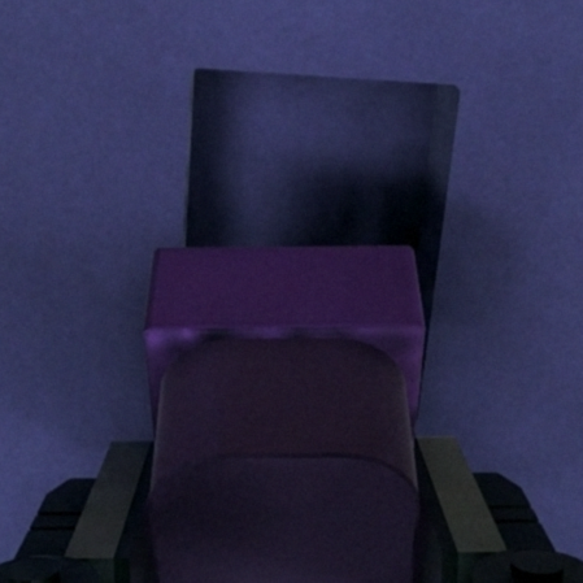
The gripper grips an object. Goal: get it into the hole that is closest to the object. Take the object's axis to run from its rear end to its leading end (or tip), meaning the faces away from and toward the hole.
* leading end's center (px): [283, 420]
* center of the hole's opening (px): [306, 305]
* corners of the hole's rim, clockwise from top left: [191, 66], [461, 85], [405, 512], [168, 502]
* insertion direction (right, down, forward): [-0.04, -0.34, 0.94]
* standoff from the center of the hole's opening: 11.9 mm
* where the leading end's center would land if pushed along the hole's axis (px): [280, 379]

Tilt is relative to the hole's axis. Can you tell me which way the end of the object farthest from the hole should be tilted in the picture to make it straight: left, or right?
Right

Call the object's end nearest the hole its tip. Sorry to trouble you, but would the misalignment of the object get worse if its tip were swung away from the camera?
No

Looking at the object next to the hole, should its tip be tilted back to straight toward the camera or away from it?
Its tip should be tilted back away from the camera.

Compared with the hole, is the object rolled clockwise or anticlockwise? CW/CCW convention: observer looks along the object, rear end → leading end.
anticlockwise

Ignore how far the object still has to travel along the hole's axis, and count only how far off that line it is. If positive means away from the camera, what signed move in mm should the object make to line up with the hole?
-11.4 mm

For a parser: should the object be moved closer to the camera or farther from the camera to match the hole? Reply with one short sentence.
It should be moved closer to the camera.
